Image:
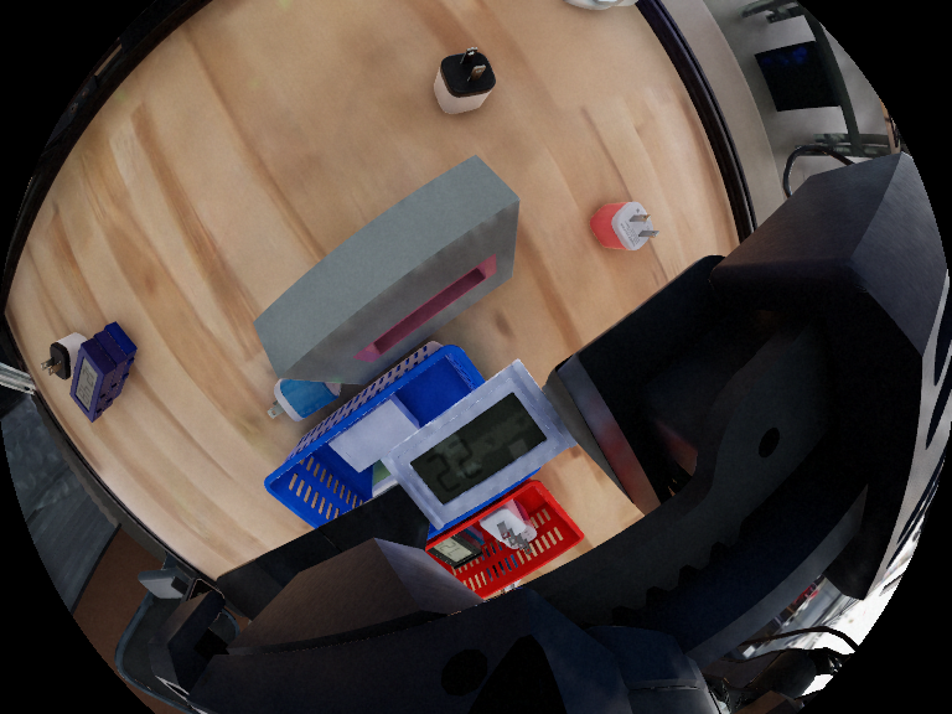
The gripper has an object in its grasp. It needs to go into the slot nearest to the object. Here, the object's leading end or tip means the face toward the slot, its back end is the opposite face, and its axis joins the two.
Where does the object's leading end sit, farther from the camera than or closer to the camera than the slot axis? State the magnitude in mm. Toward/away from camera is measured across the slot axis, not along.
29.5 mm closer
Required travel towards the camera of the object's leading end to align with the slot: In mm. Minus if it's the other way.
-29.5
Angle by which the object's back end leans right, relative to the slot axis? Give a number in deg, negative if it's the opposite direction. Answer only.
1.0
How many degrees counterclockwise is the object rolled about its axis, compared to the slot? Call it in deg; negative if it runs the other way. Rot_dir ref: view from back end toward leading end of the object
6.9
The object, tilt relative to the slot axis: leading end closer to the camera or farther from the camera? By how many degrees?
5.5° closer
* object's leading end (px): [448, 409]
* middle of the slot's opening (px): [428, 311]
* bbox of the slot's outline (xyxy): [364, 262, 486, 354]
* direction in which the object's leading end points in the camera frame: [-0.59, -0.81, 0.03]
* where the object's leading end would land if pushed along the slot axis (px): [382, 312]
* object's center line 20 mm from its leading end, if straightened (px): [482, 457]
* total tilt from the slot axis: 5.6°
